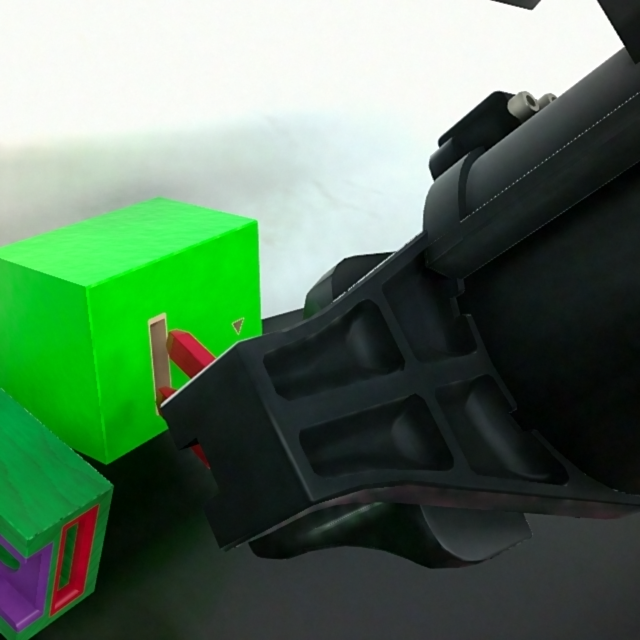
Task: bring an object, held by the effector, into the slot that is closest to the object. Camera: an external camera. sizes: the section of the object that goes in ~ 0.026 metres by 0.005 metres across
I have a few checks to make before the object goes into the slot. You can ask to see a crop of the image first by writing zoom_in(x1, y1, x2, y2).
zoom_in(50, 210, 260, 420)
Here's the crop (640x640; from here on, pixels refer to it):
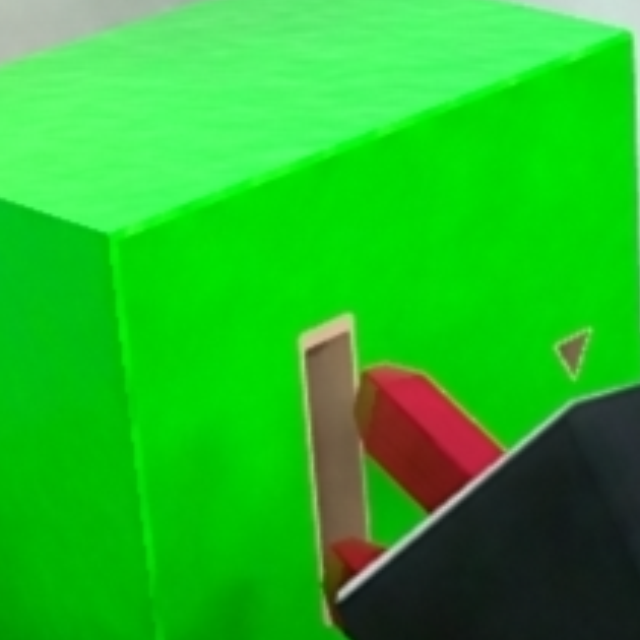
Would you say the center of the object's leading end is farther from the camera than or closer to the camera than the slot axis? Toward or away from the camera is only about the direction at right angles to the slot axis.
closer
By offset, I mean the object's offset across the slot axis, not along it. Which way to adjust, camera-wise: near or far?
Far.
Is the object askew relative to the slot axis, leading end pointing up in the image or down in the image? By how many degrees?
up, 19°
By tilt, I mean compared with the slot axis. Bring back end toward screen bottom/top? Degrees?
Toward screen top, 19°
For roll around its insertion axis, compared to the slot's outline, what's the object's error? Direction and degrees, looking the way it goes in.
Clockwise 3°
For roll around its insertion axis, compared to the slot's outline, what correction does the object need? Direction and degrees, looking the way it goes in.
Counterclockwise 3°
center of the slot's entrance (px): (338, 472)
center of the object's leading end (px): (351, 475)
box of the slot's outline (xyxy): [303, 328, 371, 611]
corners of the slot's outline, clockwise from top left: (303, 350), (350, 328), (371, 586), (326, 611)
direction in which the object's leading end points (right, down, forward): [-0.65, -0.54, 0.54]
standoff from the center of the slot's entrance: 11.2 mm
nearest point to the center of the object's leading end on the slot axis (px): (427, 505)
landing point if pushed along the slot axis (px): (261, 441)
